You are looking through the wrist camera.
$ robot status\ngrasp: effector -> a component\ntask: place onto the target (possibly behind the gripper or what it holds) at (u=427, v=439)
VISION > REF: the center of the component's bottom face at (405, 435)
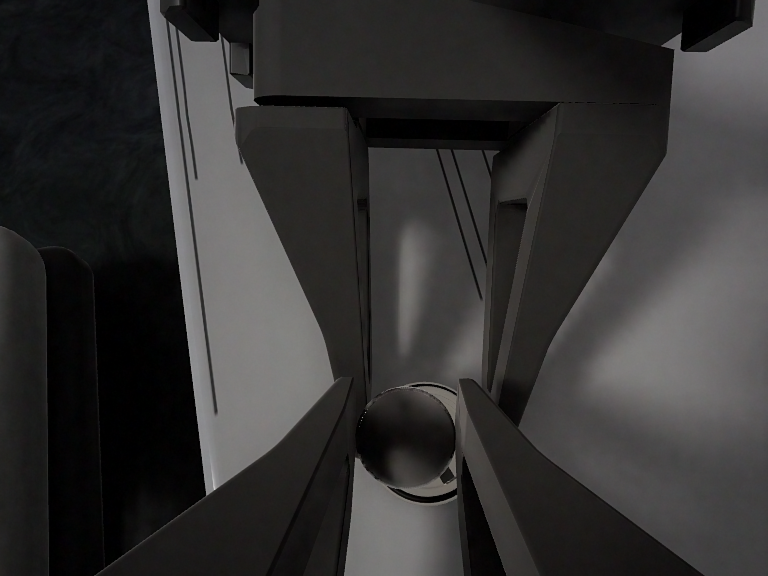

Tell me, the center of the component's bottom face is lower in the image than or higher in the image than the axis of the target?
lower
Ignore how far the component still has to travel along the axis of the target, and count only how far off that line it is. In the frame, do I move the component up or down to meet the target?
up
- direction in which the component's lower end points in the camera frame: [0.03, 0.07, 1.00]
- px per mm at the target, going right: 4.3
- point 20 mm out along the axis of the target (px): (433, 430)
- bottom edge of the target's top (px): (428, 496)
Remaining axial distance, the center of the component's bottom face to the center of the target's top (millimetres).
Unclear when looking along the axis: roughly 10 to 25 mm. A side view would help.
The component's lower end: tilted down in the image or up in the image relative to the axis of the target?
up
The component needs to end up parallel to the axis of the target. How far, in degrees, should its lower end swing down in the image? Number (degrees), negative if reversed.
16
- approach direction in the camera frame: [0.01, 0.33, 0.94]
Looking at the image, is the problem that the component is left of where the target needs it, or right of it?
It's left of it.
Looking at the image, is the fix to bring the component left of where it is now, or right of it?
The fix is to bring it right.
